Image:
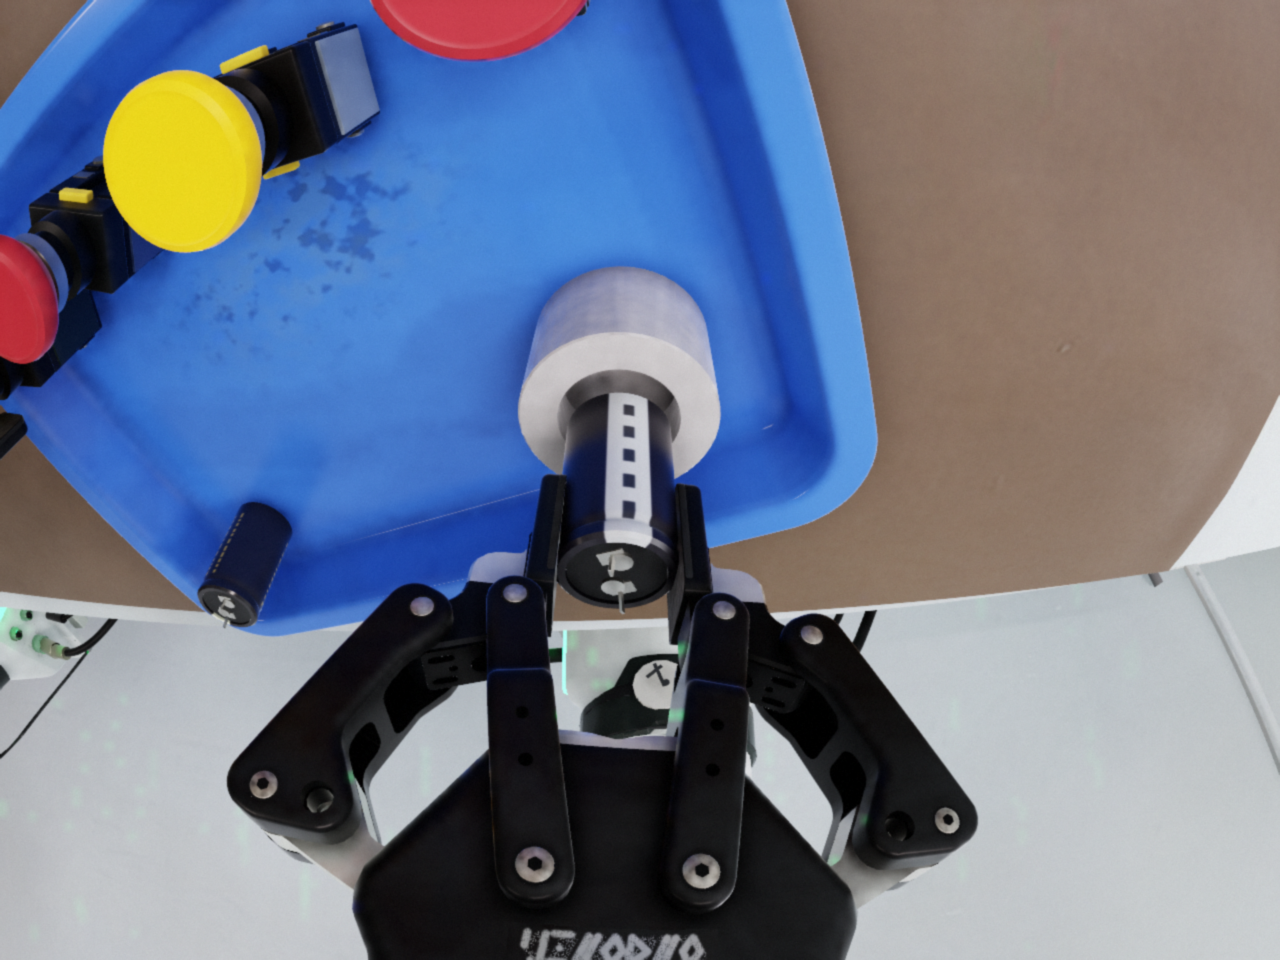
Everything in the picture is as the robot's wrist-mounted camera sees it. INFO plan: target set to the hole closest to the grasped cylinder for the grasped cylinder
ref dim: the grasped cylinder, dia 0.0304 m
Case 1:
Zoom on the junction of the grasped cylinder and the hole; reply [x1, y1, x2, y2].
[470, 300, 790, 620]
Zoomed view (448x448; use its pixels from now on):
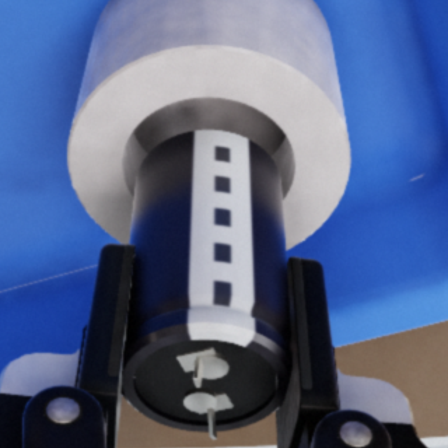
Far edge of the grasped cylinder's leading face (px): [207, 237]
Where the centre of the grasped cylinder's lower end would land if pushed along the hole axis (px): [208, 183]
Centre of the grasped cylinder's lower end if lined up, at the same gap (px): [208, 170]
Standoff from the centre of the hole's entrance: 1 mm
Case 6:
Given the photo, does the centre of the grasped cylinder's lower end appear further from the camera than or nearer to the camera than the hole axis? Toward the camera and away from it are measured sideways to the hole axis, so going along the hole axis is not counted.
Further
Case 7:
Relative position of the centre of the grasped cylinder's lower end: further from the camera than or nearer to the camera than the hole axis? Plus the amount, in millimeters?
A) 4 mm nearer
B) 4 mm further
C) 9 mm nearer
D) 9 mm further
B
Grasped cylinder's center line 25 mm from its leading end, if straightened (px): [206, 269]
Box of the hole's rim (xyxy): [122, 97, 294, 232]
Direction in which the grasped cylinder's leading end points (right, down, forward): [-0.01, -0.70, 0.71]
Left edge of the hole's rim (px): [122, 166]
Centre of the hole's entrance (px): [208, 168]
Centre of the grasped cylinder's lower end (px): [208, 184]
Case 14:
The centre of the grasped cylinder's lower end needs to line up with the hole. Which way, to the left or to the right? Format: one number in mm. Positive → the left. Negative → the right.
0
